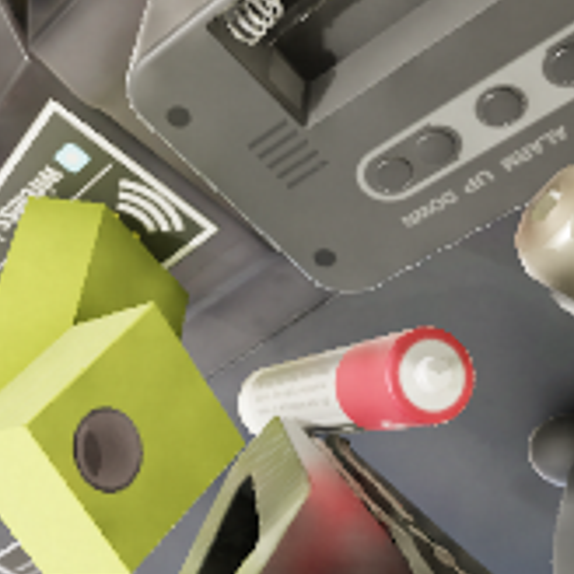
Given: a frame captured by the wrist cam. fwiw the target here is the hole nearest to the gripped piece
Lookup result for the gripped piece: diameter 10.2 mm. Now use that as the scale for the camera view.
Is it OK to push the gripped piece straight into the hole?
Not yet. Tilt the gripped piece's back end 22° further from the camera, pivoting on its leading end. Shift the gripped piece 2.7 mm toward the bottom of the picture and 8.9 mm nearer to the camera. Then push it straight in.

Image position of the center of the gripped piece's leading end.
(272, 404)

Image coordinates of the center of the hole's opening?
(108, 449)

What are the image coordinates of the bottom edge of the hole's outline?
(114, 487)

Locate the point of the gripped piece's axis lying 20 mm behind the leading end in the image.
(334, 393)

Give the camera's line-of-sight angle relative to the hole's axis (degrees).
36

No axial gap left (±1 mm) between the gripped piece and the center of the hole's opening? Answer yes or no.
No

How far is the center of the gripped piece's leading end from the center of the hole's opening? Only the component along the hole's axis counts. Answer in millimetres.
27.5 mm

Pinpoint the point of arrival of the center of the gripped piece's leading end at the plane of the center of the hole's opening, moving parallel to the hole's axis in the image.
(151, 425)
